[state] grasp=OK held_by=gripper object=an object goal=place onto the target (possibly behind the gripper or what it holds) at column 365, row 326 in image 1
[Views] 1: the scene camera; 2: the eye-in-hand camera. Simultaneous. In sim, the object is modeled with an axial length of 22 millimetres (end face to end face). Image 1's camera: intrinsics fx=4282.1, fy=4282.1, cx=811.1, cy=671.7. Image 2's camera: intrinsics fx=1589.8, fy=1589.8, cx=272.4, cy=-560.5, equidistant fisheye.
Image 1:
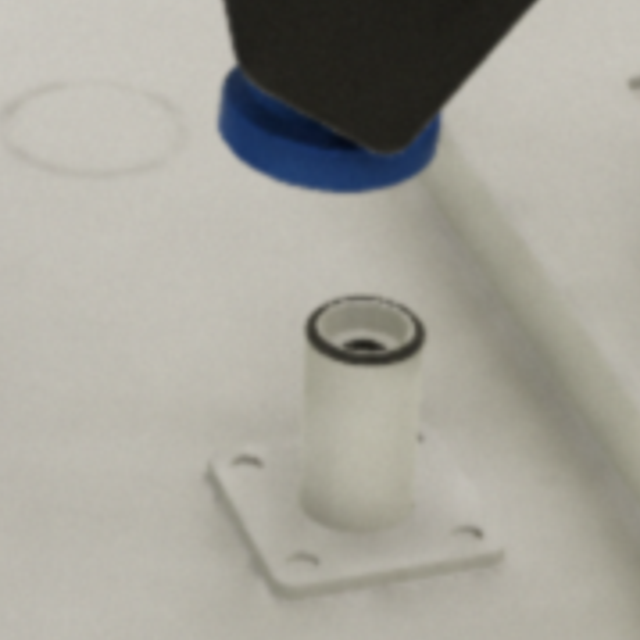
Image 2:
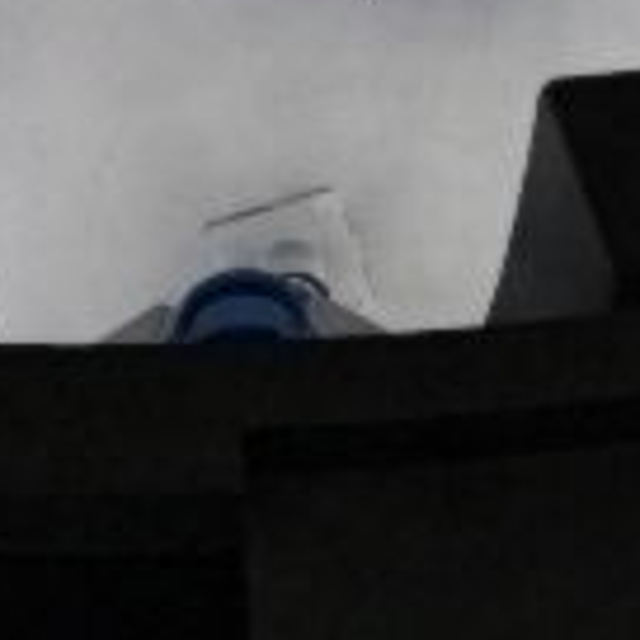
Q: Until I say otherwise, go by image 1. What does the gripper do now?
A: Swing the object's rear end 3° left, pivoting on its leading end. Shift the object 3.3 mm right and 6.2 mm to the far side. Then push it straight on.
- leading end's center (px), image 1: [327, 139]
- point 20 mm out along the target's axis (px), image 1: [379, 78]
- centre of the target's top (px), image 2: [295, 307]
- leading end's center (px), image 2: [243, 329]
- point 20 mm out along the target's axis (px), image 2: [301, 364]
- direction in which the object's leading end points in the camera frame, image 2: [-0.04, 0.17, 0.98]
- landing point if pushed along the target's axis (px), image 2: [243, 278]
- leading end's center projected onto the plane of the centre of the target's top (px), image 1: [315, 372]
